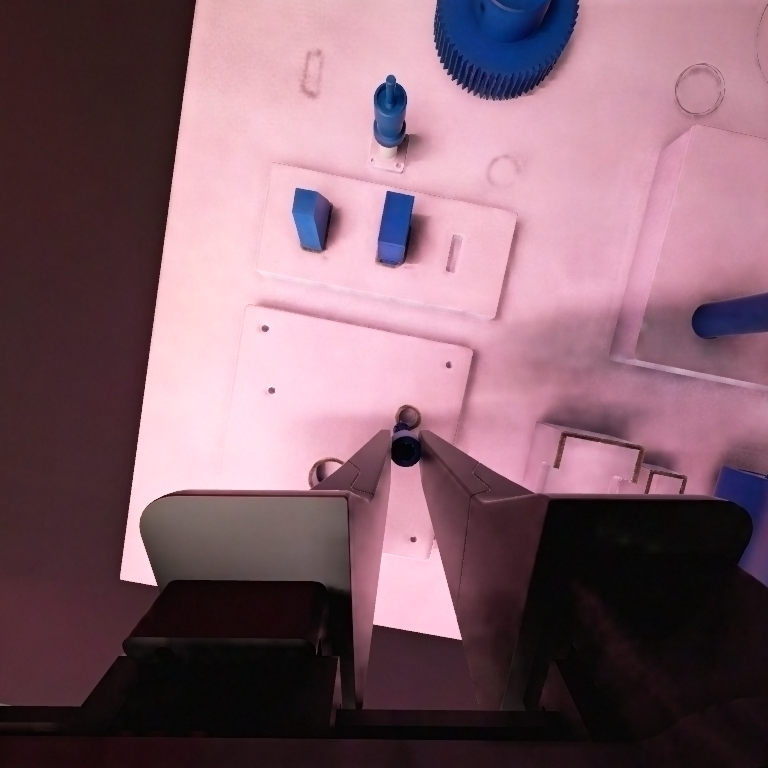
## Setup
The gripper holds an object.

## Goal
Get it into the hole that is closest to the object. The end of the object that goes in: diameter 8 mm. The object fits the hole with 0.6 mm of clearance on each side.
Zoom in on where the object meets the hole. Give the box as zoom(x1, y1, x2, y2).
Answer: zoom(350, 380, 450, 480)
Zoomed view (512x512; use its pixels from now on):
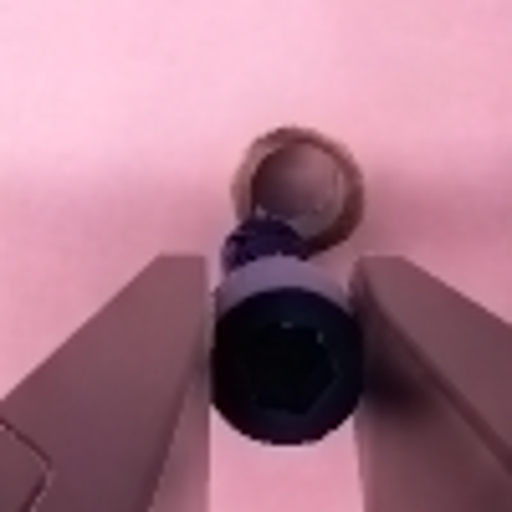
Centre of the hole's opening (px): [298, 191]
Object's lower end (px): [263, 256]
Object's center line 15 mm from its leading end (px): [274, 309]
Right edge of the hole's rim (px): [347, 191]
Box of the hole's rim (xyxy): [249, 143, 346, 240]
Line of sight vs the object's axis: 17 degrees
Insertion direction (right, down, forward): [0.00, -0.07, 1.00]
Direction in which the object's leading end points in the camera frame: [0.00, -0.13, 0.99]
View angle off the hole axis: 12 degrees
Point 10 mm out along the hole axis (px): [308, 213]
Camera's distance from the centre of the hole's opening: 13.2 cm
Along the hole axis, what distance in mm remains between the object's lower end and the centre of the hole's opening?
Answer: Hard to tell from nearly end-on: roughly 0 to 11 mm. A look from the side would settle it.
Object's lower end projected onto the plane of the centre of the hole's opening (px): [261, 252]
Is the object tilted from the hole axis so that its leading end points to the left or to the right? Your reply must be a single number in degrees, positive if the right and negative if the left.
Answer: 0
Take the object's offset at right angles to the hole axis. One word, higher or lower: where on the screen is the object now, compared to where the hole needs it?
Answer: lower
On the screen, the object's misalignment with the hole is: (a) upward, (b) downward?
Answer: (b) downward
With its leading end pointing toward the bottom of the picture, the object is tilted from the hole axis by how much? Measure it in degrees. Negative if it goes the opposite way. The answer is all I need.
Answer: -3
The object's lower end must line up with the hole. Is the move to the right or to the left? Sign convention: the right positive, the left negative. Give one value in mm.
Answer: 3
